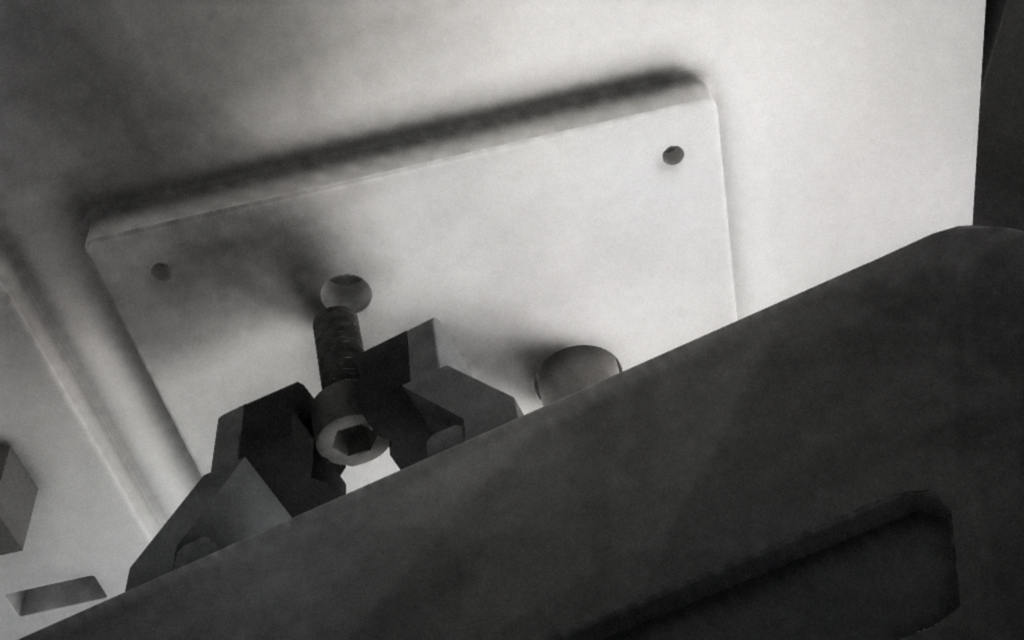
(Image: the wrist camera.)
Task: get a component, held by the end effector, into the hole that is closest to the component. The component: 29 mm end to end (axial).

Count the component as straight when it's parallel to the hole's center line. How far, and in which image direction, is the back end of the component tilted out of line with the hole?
6° to the right

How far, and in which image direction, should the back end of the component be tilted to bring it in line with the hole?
6° to the left

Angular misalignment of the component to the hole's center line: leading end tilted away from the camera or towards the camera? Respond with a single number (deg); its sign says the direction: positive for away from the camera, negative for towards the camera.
-5

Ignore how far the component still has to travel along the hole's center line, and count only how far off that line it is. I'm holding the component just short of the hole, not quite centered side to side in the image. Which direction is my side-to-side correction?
Rightward.

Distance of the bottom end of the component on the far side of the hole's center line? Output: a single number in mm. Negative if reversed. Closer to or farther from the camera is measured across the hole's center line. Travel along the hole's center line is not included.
+3.8
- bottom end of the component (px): (335, 321)
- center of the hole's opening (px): (346, 295)
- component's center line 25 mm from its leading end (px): (352, 425)
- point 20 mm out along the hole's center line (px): (347, 367)
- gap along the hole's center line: 2.8 mm
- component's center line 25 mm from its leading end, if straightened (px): (336, 416)
